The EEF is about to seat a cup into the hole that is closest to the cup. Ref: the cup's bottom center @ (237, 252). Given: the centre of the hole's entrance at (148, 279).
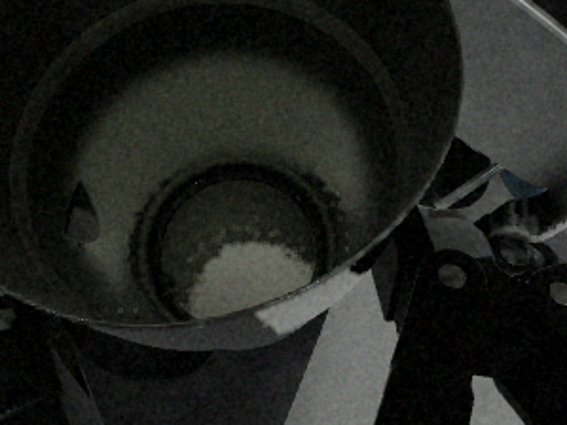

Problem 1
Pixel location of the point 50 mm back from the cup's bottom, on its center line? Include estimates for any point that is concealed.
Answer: (215, 184)
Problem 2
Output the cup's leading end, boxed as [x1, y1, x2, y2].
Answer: [149, 169, 329, 343]
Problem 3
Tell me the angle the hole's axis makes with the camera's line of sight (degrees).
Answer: 23°
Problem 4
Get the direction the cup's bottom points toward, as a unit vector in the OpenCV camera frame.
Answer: [0.08, 0.27, 0.96]
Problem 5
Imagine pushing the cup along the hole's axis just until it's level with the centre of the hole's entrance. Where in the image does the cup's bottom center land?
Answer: (225, 267)
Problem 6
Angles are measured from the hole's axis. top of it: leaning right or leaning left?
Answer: left
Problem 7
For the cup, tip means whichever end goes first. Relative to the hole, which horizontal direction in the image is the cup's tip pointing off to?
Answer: Right
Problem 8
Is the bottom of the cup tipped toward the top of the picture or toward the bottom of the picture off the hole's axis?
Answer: Up
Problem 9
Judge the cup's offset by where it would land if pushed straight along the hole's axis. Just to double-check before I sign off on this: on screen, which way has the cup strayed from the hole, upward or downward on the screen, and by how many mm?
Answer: Upward, 7.3 mm
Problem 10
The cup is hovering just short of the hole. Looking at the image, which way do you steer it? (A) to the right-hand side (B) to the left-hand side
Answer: B
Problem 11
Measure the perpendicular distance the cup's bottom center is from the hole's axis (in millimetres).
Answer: 24.9 mm
